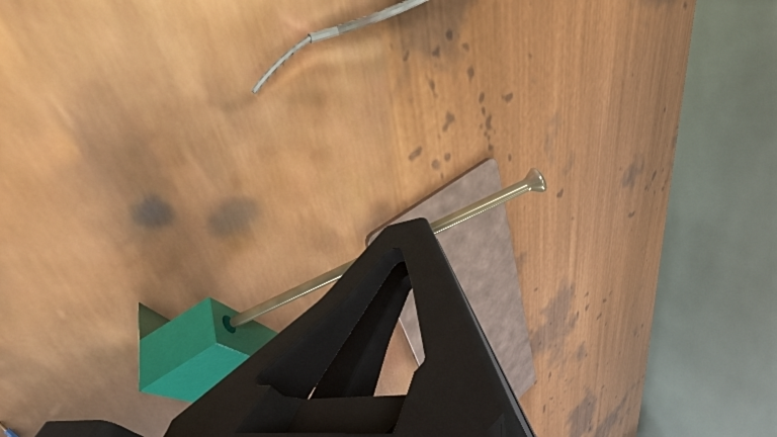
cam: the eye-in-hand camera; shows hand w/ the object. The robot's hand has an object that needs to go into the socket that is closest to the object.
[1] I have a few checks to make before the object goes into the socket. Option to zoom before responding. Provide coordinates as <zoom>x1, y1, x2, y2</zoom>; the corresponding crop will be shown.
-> <zoom>190, 240, 300, 350</zoom>
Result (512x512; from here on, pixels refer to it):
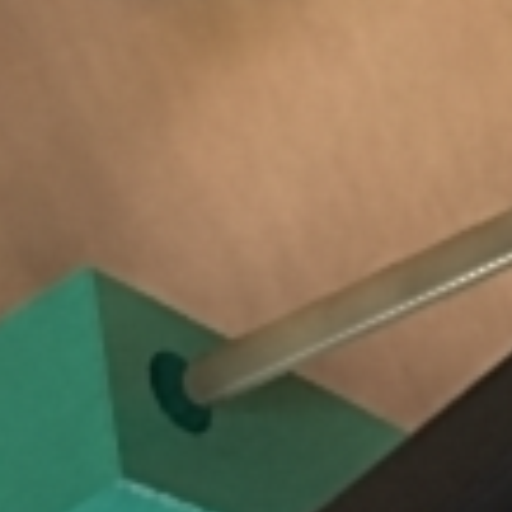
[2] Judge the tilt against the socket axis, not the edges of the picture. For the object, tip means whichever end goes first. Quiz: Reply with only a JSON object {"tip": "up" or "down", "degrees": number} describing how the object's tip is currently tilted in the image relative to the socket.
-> {"tip": "up", "degrees": 6}
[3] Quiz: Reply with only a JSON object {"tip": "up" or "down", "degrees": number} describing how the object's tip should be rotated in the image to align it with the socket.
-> {"tip": "down", "degrees": 6}
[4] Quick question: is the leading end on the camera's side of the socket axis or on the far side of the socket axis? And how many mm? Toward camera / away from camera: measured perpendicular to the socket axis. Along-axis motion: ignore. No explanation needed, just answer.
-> 1.9 mm to the far side
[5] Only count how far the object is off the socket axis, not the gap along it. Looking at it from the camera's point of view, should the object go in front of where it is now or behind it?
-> front
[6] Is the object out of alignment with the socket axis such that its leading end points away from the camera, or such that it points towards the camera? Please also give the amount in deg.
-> 10 degrees away
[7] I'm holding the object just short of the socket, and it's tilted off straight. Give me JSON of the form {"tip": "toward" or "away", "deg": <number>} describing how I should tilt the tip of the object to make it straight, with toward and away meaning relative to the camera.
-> {"tip": "toward", "deg": 10}
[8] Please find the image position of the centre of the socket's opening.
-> (180, 391)
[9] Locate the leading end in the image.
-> (198, 384)
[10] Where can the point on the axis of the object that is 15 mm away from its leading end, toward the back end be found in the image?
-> (363, 307)
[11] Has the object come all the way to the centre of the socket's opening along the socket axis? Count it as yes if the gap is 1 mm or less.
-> Yes
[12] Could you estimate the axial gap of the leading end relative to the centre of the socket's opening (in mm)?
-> 0.5
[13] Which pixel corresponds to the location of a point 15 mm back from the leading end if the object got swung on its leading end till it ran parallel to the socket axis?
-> (365, 279)
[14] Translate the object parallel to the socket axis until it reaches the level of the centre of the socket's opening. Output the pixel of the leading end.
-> (192, 387)
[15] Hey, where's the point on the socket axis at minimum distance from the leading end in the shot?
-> (186, 388)
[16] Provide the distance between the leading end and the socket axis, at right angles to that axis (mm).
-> 1.9
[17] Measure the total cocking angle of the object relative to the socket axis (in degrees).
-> 12
